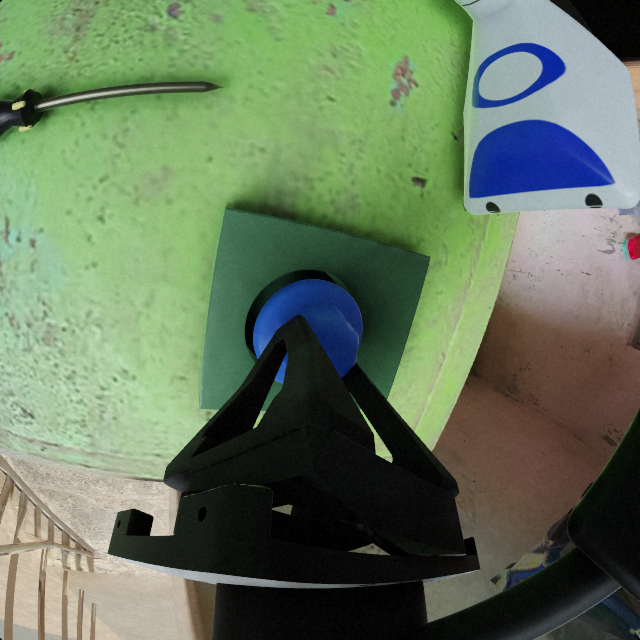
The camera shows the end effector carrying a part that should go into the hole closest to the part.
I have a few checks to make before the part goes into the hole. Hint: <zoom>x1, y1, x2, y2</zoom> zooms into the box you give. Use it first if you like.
<zoom>230, 200, 440, 410</zoom>
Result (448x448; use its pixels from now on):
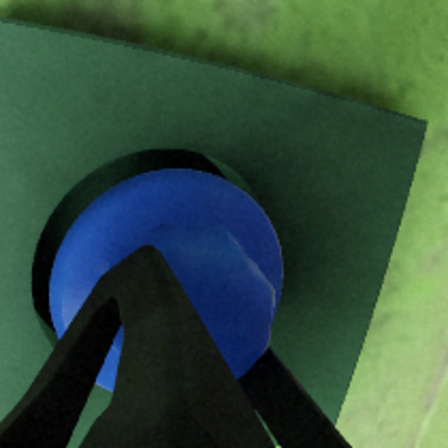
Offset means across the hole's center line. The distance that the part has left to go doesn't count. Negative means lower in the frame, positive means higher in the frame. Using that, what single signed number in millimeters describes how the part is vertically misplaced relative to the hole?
-2.1 mm
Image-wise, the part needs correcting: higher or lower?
Higher
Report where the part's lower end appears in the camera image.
[169, 287]
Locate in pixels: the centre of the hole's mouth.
[158, 275]
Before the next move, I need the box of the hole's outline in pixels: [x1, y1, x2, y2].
[31, 149, 272, 387]
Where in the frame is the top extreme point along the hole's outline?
[156, 148]
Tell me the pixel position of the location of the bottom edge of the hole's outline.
[161, 385]
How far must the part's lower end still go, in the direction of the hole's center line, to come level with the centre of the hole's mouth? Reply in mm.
3.3 mm
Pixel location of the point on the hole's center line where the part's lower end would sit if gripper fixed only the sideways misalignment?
[163, 280]
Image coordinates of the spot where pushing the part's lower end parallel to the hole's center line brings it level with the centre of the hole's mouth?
[164, 282]
